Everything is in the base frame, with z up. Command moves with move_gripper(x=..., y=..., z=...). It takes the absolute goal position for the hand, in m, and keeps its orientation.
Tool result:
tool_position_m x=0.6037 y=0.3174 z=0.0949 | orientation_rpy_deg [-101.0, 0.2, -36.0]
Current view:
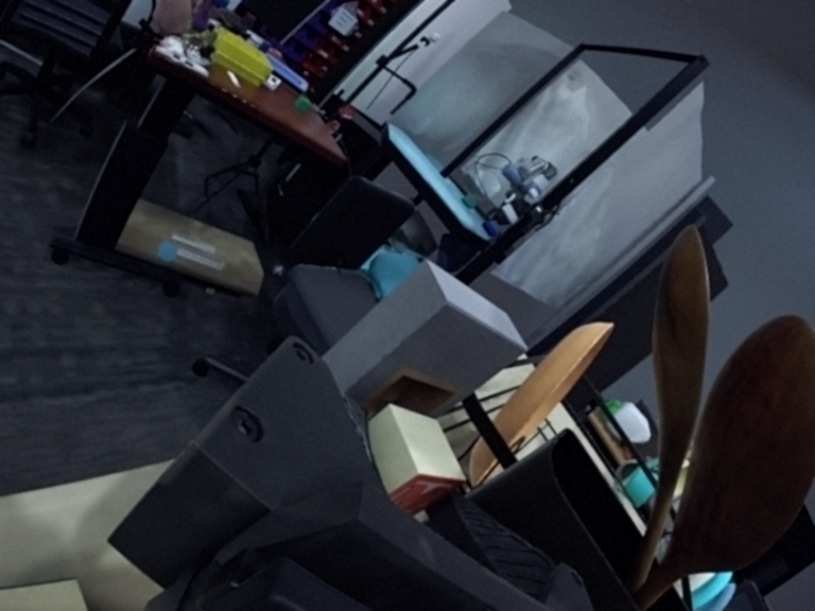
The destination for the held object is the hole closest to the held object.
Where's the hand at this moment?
x=0.6037 y=0.3174 z=0.0949

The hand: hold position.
move_gripper(x=0.6037, y=0.3174, z=0.0949)
